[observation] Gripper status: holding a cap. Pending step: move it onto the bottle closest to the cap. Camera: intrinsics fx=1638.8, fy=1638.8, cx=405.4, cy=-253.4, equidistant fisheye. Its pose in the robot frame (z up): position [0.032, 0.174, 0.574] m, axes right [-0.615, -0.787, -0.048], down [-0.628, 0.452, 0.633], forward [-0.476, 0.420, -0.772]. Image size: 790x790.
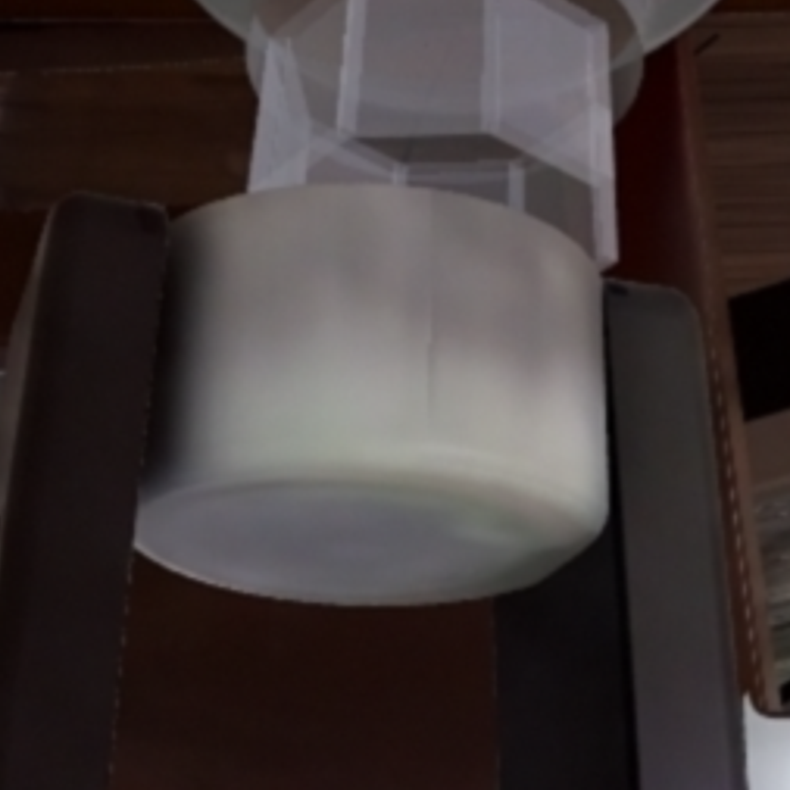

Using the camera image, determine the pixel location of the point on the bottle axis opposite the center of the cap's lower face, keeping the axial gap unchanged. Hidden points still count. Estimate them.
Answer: [434, 289]
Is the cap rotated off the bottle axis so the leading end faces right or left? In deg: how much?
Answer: Left, 2°
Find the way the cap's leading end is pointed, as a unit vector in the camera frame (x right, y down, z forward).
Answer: [0.01, -0.70, 0.71]
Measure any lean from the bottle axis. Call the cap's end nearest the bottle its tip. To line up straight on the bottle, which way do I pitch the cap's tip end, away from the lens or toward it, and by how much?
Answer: Away from the lens, 5°
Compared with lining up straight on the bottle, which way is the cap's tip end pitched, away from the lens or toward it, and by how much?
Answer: Toward the lens, 5°
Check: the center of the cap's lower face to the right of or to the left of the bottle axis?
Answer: Left
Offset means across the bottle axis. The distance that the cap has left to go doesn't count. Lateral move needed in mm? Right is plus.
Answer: 4.2 mm
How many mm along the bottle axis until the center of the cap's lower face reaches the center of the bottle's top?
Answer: 4.6 mm
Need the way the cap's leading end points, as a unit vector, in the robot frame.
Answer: [0.09, -0.03, -1.00]
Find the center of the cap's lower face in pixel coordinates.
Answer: [365, 297]
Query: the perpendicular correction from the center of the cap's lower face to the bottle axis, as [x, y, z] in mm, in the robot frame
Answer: [-1.6, -4.2, 0.0]
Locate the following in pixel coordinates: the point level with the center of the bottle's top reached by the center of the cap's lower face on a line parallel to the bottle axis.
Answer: [370, 237]
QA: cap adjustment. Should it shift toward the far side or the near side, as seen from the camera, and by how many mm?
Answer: Near side, 1.5 mm
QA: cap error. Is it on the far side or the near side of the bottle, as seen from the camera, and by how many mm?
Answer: Far side, 1.5 mm
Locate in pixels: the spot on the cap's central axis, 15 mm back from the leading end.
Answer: [359, 519]
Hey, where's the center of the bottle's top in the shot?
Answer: [437, 229]
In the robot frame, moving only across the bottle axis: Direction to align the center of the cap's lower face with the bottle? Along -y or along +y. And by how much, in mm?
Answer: -y, 4.2 mm
